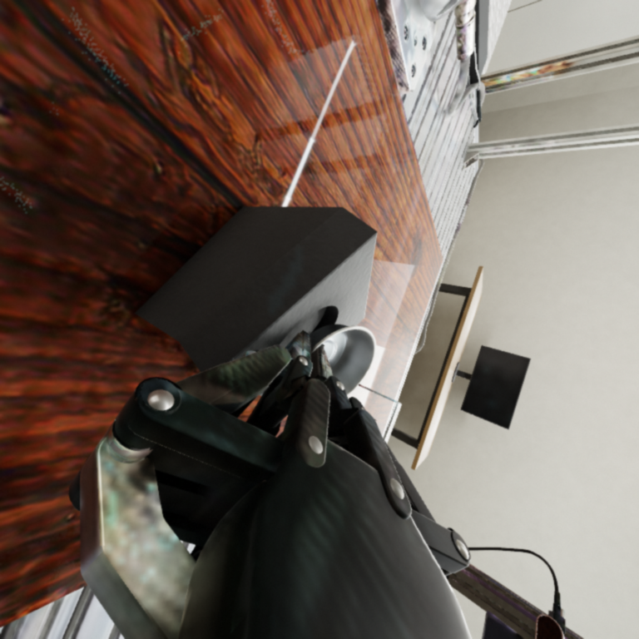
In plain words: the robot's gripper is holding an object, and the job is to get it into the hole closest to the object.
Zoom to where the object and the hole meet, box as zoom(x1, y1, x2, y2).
zoom(250, 270, 390, 410)
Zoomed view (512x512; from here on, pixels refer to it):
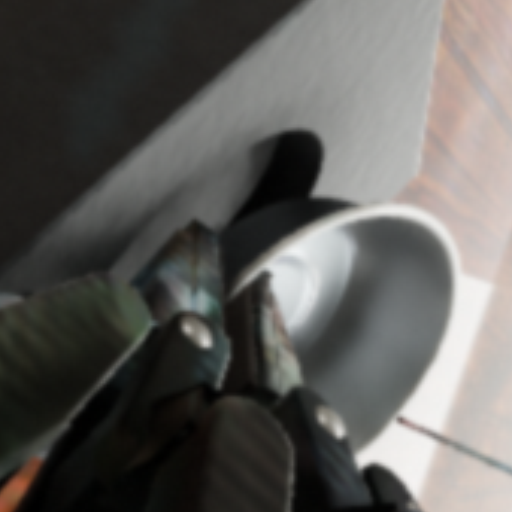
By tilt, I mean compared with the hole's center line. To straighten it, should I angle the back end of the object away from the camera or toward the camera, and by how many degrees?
Away from the camera, 23 degrees
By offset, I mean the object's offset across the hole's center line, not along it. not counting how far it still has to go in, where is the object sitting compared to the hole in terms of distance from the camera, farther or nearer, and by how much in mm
farther, 11.5 mm
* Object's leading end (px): [257, 308]
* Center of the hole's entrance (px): [204, 258]
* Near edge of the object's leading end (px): [197, 245]
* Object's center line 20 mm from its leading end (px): [313, 367]
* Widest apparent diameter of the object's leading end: 260 px
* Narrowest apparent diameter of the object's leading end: 156 px
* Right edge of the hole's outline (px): [322, 143]
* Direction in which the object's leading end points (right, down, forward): [-0.55, -0.49, 0.68]
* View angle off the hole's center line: 72°
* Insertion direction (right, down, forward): [-0.68, -0.65, 0.34]
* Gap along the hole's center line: 12.4 mm
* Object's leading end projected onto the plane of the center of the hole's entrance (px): [219, 268]
